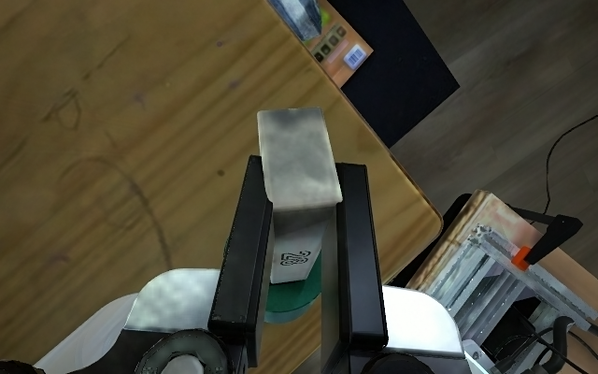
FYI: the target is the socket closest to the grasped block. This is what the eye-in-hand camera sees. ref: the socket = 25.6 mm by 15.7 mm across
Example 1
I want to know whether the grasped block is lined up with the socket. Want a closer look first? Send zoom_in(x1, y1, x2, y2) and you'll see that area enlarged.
zoom_in(210, 150, 400, 340)
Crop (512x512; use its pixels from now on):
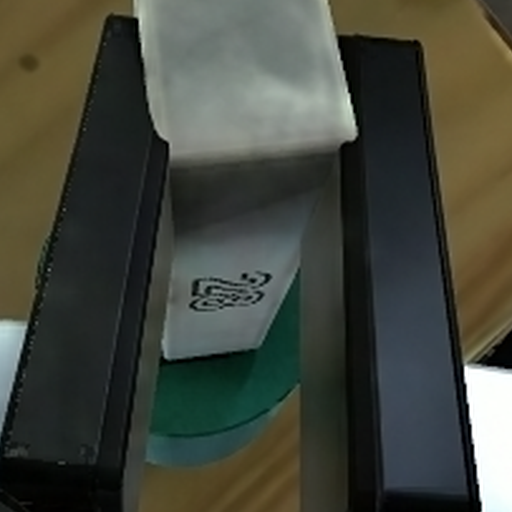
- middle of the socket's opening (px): (186, 279)
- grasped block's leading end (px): (203, 275)
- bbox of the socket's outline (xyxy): [130, 198, 245, 368]
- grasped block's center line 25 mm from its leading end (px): (209, 223)
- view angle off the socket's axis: 16 degrees
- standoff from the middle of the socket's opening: 1.4 mm
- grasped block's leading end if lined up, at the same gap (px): (186, 276)
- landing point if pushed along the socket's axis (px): (202, 277)

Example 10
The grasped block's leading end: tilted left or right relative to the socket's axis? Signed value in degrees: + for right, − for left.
0

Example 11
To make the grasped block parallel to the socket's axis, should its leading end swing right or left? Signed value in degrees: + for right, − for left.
0

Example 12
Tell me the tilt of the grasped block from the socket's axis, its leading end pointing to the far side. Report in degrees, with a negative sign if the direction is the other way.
+1

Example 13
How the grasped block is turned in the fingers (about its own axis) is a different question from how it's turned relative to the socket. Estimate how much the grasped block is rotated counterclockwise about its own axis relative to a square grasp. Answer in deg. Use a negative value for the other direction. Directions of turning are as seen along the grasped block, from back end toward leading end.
+13

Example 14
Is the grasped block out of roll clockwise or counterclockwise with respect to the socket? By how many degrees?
1 degree counterclockwise

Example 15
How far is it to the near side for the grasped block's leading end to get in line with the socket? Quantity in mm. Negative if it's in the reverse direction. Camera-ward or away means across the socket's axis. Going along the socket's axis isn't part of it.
+0.3

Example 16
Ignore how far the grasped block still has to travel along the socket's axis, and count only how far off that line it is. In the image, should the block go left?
Yes

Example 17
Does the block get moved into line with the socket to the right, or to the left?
left
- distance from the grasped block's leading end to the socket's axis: 2.7 mm
